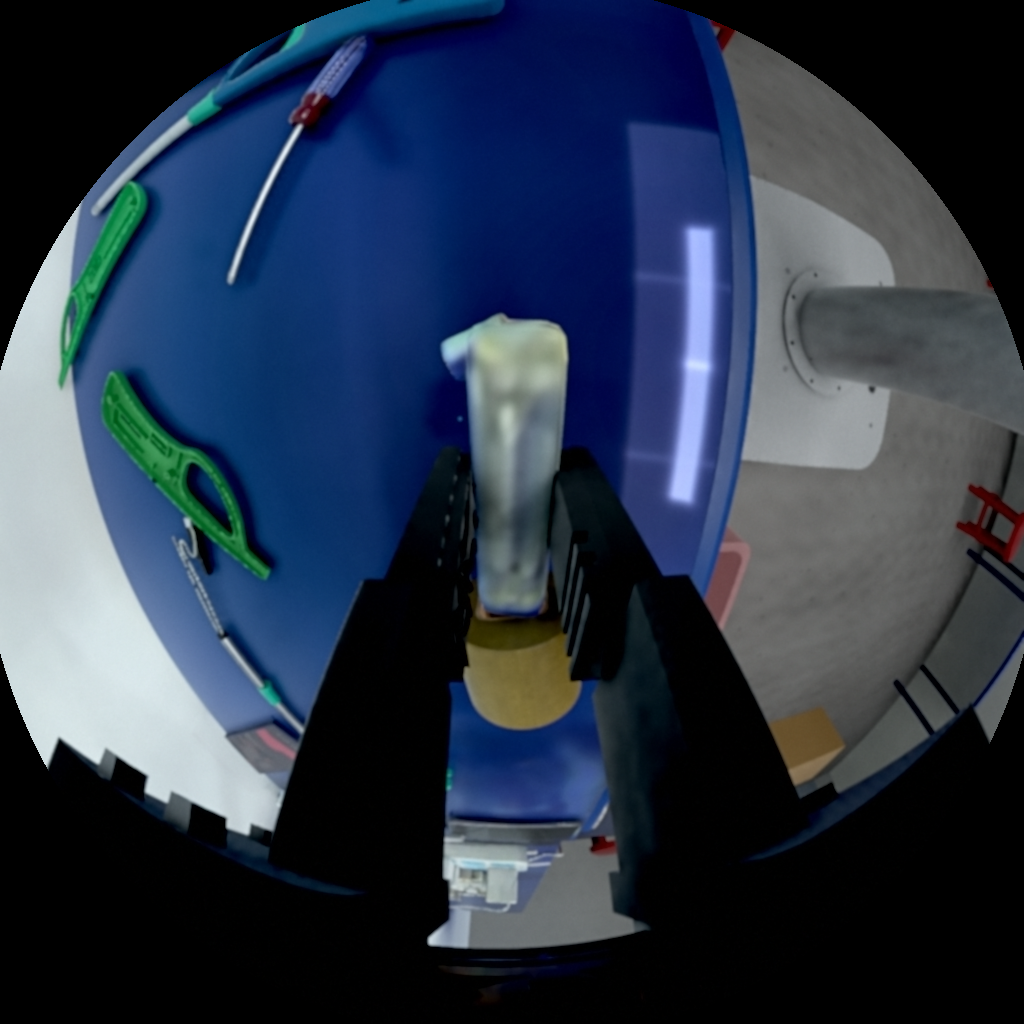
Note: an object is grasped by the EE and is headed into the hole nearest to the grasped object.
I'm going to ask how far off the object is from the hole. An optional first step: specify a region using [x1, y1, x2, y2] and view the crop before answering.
[370, 350, 690, 670]
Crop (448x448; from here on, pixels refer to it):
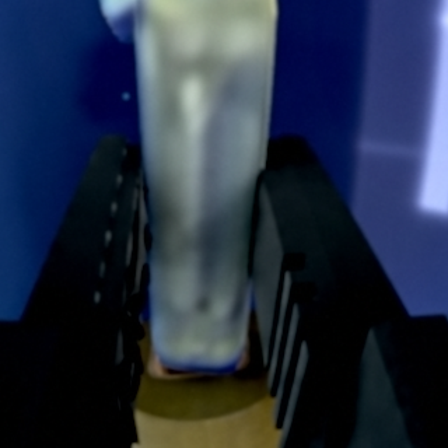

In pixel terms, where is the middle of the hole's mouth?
[199, 354]

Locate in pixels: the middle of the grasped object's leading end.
[199, 356]

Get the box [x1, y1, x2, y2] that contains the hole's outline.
[152, 332, 246, 376]

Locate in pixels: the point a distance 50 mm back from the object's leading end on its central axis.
[203, 62]

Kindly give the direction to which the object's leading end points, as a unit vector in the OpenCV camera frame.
[-0.01, 0.80, 0.59]

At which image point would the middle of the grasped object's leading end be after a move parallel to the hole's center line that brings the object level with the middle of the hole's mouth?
[200, 363]

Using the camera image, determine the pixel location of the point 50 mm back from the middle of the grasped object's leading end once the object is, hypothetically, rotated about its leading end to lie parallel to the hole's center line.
[154, 48]

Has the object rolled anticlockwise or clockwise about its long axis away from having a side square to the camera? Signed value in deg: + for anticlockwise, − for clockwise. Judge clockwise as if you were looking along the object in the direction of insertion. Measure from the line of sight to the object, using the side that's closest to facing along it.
-7

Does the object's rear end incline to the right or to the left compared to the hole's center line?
Right

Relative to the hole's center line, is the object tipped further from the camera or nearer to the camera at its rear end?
Nearer

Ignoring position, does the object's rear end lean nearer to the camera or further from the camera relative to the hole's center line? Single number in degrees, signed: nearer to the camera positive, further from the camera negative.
13

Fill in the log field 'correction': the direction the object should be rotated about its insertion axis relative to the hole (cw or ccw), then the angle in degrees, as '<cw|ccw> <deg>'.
ccw 8

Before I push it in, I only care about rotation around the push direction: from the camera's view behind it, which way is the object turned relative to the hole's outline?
Clockwise

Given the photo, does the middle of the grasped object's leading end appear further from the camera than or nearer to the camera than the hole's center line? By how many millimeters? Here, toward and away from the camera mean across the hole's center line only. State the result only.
Nearer, 2.5 mm

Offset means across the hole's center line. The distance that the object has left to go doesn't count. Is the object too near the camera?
Yes

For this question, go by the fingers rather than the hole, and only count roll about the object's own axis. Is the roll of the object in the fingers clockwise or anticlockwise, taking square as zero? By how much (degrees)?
Clockwise, 9°

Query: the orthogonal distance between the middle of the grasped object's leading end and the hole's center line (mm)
2.5 mm
